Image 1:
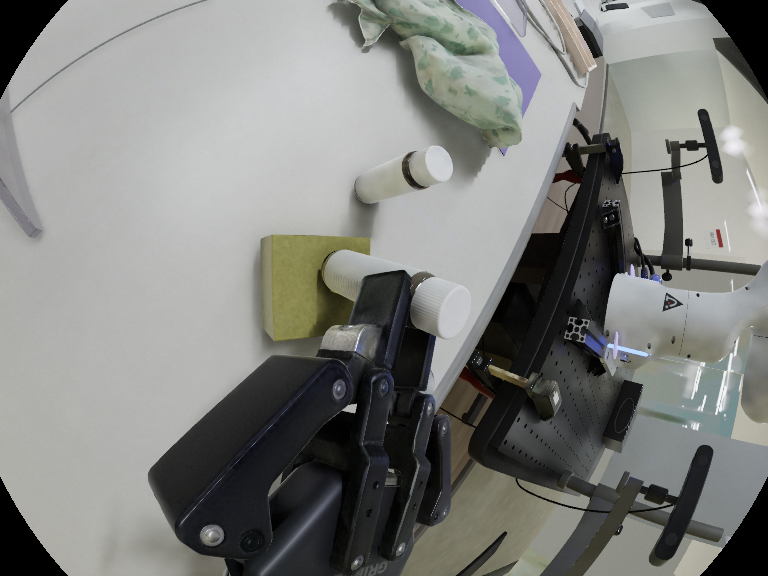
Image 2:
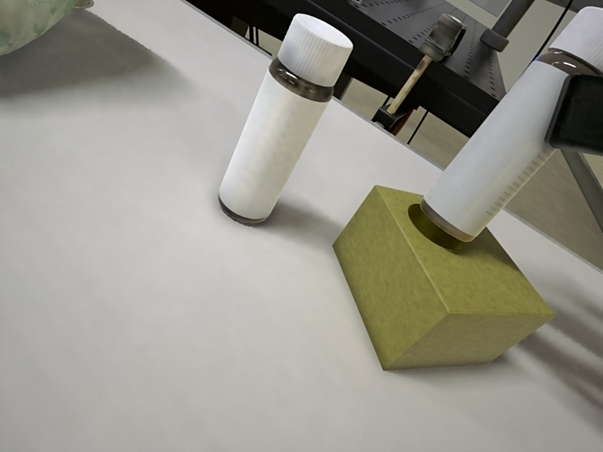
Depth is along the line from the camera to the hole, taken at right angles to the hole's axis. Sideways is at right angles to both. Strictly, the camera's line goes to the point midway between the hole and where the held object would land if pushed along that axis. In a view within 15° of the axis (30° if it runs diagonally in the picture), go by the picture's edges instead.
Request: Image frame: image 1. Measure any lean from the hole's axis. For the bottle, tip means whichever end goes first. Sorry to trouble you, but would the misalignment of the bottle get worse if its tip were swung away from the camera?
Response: No

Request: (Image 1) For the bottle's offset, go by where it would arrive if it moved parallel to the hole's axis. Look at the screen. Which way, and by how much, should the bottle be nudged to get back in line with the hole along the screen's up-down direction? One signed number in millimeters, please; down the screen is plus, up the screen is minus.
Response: +0.8 mm

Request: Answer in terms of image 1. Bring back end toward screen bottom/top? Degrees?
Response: Toward screen top, 8.3°

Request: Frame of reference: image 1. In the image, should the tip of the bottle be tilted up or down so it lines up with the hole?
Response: down

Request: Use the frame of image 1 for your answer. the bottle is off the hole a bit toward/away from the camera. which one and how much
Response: toward, 3.0 mm

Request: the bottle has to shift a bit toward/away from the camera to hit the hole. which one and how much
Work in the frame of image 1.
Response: away, 3.0 mm
